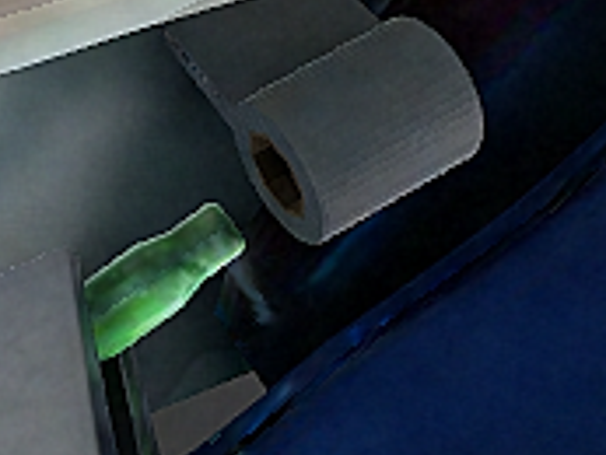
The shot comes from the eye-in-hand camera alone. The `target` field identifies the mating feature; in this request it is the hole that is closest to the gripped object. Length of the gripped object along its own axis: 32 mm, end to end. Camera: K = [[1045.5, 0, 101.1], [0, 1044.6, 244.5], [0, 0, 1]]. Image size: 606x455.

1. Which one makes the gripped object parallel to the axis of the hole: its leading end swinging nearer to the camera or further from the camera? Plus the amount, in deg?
10 degrees further
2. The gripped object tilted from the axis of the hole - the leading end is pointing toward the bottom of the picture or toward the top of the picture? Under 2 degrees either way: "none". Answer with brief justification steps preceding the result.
Leading end at [230, 223]
20 mm back along its center line: [116, 306]
If it were straight, that would be at [108, 292]
The difference has a component of 16.7 px toward the bottom of the picture
At about 7.15 px/mm, that's 16.7 / 7.15 = 2.3 mm
Its tail end leans asin(2.3 / 20) = 7° that way, so its leading end points toward the top of the picture
So: Up
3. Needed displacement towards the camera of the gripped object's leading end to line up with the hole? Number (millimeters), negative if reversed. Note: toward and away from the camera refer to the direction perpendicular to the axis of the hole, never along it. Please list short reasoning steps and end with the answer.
Leading end at [230, 223], hole at [276, 174]
Gap along the axis ≈ 6.4 mm
Pushed straight in, it lands at [268, 202]
Its miss has a component of 20.2 px further from the camera
Scale that way ≈ 2.32 px/mm
Offset = 20.2 / 2.32 = 8.7 mm
So: 8.7
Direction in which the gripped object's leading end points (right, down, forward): [0.81, -0.59, -0.02]
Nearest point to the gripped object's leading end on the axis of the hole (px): [235, 197]
